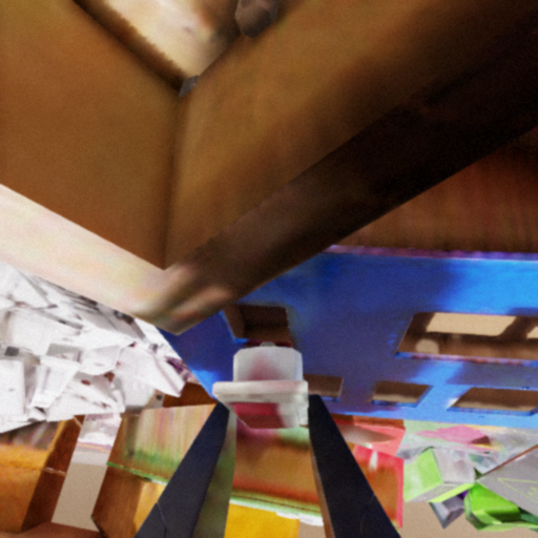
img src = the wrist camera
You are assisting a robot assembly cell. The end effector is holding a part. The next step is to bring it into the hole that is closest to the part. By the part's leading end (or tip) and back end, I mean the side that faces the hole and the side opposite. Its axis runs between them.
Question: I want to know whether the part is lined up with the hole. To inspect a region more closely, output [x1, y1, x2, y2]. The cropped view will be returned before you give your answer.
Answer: [160, 230, 340, 410]
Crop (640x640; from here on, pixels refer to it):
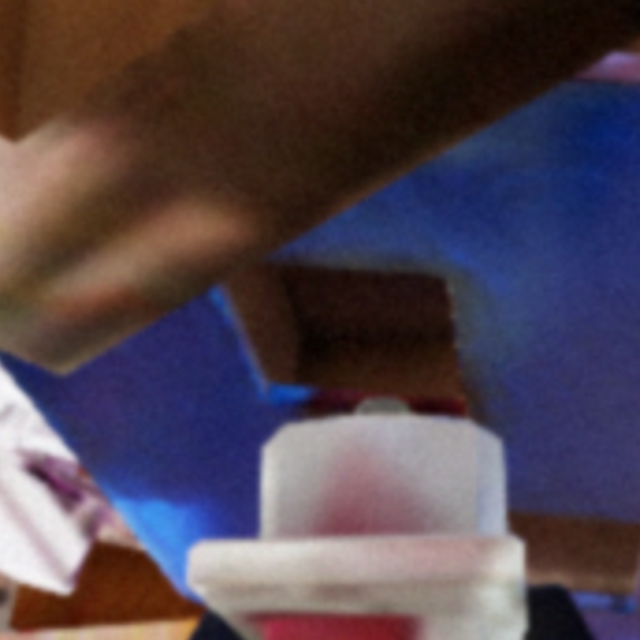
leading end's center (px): (389, 427)
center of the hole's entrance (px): (347, 346)
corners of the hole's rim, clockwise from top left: (201, 259), (448, 274), (467, 418), (266, 403)
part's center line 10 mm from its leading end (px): (390, 540)
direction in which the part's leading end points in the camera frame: [-0.01, -0.88, 0.47]
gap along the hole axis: 6 mm
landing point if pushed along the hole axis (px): (396, 369)
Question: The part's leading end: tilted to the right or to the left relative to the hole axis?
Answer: left
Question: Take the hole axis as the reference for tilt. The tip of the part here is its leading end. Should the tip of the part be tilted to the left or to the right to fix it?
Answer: The tip should be tilted to the right.
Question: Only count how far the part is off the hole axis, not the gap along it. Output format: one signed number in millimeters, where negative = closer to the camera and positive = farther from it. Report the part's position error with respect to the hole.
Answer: 4
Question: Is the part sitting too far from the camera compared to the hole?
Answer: Yes
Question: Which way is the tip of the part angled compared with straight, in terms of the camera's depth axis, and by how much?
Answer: Toward the camera, 1.9°
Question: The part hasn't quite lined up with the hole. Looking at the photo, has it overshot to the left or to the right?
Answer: It has overshot to the right.
